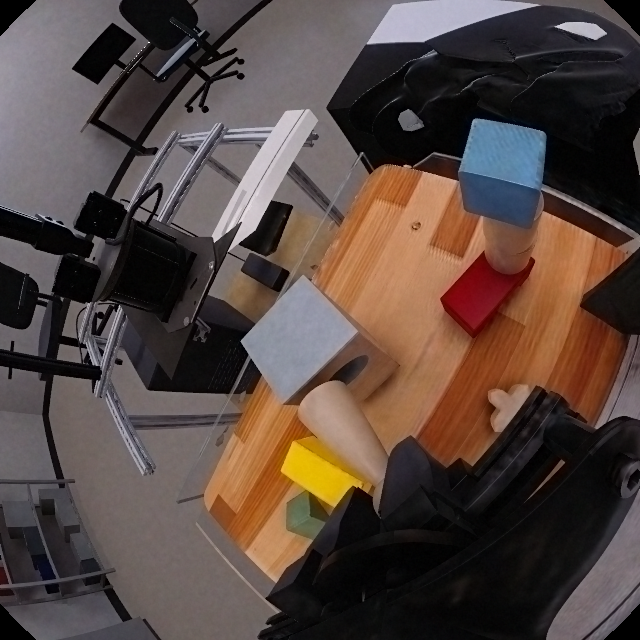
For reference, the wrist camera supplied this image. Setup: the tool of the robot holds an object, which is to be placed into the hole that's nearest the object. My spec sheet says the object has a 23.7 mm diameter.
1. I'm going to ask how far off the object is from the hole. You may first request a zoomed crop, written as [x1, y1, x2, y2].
[170, 270, 380, 480]
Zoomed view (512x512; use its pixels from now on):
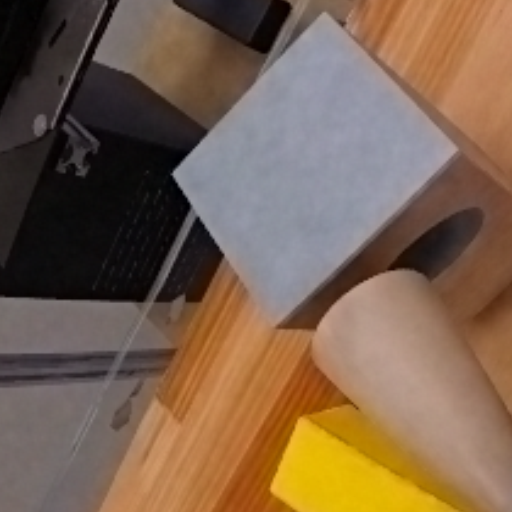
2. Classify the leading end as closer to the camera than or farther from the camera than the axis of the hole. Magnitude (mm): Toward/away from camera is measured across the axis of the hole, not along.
19 mm closer
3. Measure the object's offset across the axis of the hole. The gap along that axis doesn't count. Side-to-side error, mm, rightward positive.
-16 mm
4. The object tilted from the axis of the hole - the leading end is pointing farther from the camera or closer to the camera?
Farther
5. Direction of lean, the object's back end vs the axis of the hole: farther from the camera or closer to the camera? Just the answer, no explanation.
Closer
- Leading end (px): [373, 323]
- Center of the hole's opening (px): [430, 257]
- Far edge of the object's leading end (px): [398, 347]
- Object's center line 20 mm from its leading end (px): [441, 407]
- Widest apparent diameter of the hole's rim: 141 px
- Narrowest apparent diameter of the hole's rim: 42 px
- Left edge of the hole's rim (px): [375, 301]
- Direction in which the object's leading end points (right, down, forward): [-0.51, -0.49, 0.70]
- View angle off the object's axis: 58 degrees
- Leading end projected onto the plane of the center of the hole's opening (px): [343, 285]
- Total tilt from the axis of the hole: 16 degrees
